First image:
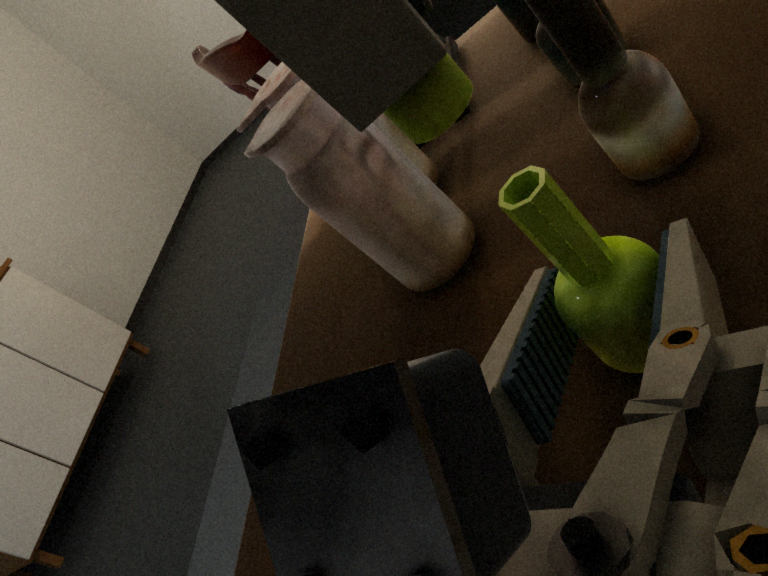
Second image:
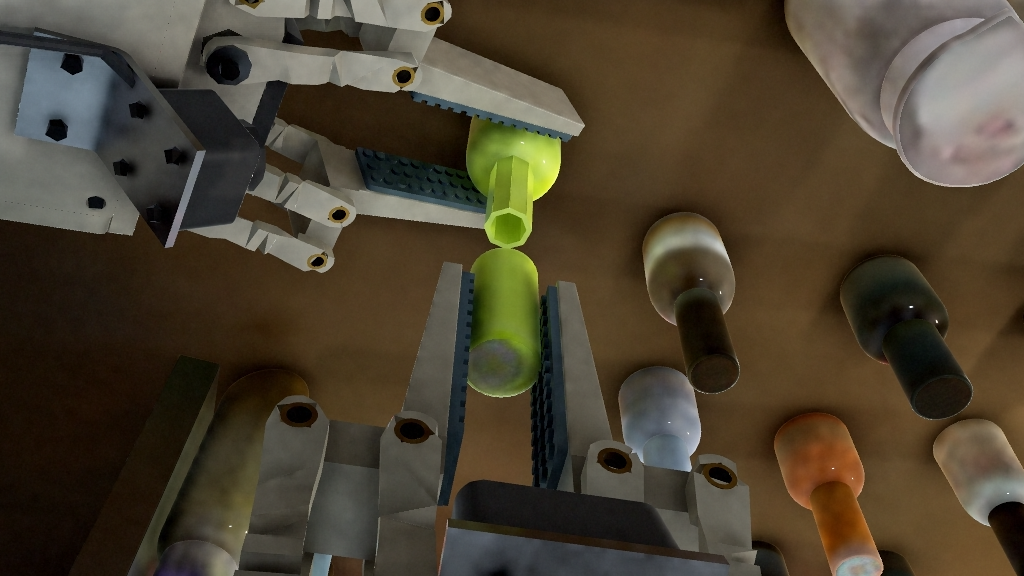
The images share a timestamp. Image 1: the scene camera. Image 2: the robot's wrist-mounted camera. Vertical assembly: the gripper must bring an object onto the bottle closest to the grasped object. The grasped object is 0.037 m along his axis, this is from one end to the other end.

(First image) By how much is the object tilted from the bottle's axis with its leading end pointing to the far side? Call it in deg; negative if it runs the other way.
-1
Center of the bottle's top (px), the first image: (520, 187)
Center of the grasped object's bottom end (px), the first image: (442, 113)
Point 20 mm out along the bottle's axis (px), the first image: (468, 128)
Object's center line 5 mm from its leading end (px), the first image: (426, 96)
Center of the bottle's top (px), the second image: (507, 228)
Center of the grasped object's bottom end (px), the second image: (503, 275)
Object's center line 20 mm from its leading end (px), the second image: (502, 322)
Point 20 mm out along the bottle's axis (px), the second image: (505, 267)
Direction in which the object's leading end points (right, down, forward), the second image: [0.01, -0.54, 0.84]
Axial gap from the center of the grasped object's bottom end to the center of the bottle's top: 26.5 mm
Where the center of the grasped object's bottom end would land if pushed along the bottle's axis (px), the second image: (507, 222)
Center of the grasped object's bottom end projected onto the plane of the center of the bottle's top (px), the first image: (514, 193)
